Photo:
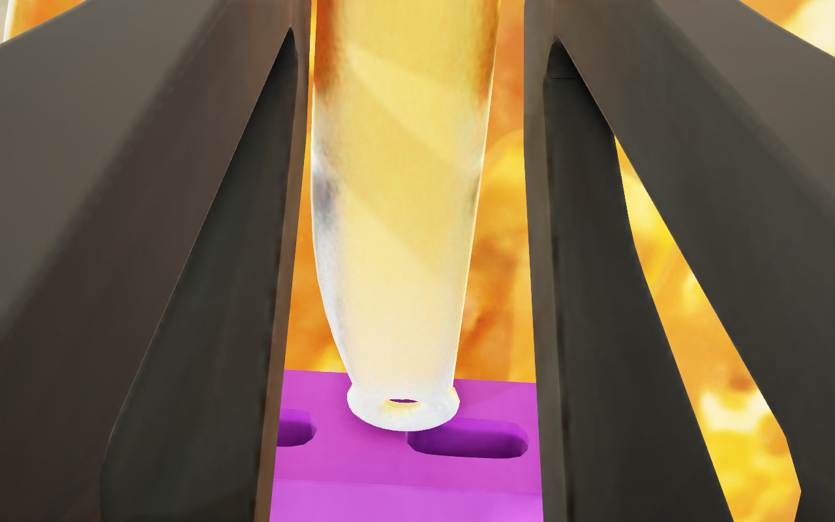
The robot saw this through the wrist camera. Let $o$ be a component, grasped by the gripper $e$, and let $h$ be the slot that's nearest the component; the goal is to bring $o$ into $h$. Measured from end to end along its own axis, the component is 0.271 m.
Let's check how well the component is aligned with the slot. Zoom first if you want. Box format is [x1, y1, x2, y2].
[190, 70, 640, 520]
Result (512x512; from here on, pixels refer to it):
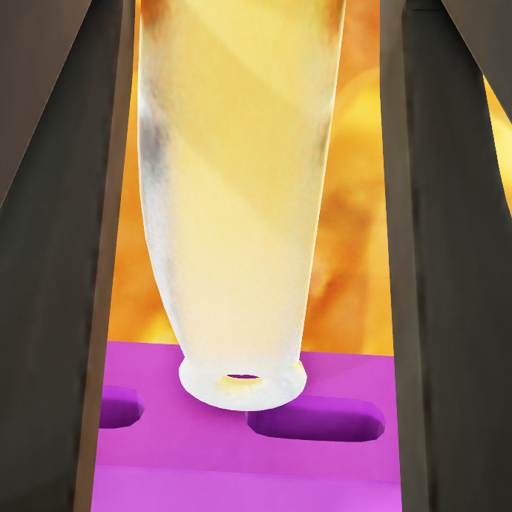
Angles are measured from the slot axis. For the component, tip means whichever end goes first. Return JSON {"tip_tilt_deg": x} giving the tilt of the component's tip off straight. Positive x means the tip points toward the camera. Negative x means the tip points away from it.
{"tip_tilt_deg": -12}
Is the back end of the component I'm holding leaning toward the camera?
Yes.
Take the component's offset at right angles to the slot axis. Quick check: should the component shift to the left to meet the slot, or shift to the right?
It should shift to the right.
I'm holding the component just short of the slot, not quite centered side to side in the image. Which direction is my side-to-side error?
Leftward.
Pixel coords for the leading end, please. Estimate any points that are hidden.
[242, 403]
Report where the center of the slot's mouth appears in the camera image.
[315, 417]
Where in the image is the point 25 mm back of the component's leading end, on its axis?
[243, 333]
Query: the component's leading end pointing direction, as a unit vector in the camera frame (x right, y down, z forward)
[-0.02, 0.63, 0.77]
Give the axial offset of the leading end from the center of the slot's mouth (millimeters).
3.2
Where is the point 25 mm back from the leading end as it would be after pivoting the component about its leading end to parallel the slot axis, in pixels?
[245, 308]
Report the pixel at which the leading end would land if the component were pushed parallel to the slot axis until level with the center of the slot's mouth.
[241, 414]
